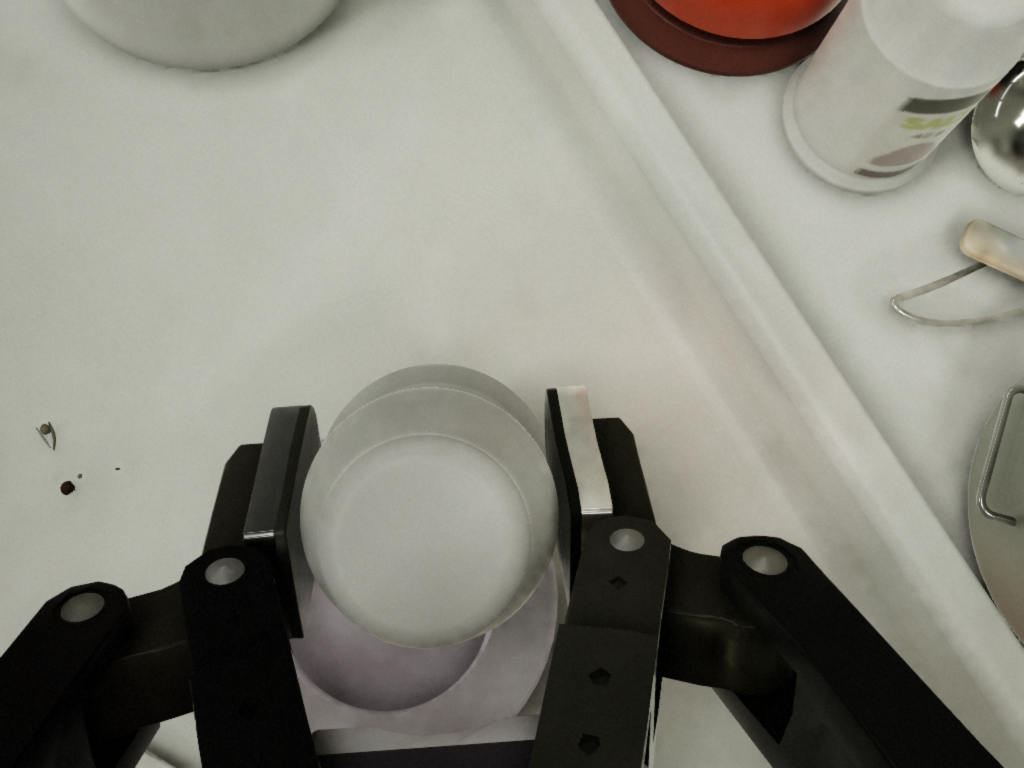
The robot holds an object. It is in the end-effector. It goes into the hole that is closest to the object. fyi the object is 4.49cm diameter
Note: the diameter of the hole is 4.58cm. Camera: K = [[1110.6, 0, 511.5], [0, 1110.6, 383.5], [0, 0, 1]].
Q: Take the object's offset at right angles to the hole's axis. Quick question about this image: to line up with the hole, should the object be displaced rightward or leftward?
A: It should be displaced leftward.
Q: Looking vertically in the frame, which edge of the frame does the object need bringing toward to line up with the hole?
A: The bottom edge
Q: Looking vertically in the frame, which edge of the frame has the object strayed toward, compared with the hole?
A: The top edge
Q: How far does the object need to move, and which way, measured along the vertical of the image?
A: 20.1 mm toward the bottom
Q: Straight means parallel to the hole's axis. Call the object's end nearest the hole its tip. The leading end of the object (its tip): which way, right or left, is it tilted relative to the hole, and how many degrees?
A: Right, 2.0°
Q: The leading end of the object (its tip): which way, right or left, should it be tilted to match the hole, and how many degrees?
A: Left, 2.0°
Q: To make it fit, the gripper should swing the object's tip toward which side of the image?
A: Left
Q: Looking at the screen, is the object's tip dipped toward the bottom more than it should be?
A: No
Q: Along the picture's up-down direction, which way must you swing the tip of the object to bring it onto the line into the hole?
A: Downward
